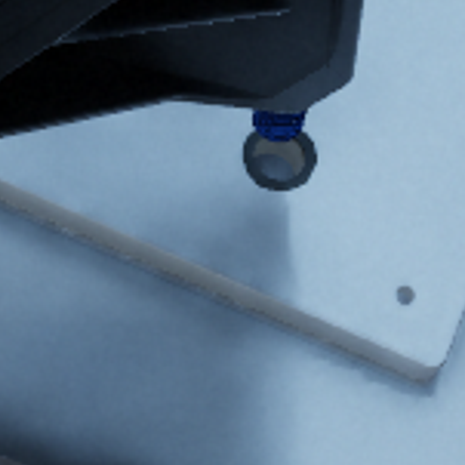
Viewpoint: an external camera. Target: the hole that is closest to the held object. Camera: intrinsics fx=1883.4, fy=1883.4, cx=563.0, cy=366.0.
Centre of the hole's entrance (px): [279, 156]
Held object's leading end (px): [277, 120]
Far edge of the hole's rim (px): [289, 134]
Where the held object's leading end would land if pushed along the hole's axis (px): [259, 162]
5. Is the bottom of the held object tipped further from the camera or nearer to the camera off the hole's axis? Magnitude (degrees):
Hard to tell from this view: probably between 35.0 degrees nearer and 3.0 degrees further. I'd look again from closer, or from another side.
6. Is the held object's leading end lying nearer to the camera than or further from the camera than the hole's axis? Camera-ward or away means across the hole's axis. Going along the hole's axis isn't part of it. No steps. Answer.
Nearer
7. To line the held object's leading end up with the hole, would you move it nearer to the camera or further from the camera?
Further
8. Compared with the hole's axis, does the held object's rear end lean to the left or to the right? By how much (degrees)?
Hard to tell from this view: probably between 34.0 degrees left and 4.0 degrees right. A closer look or another angle would help.
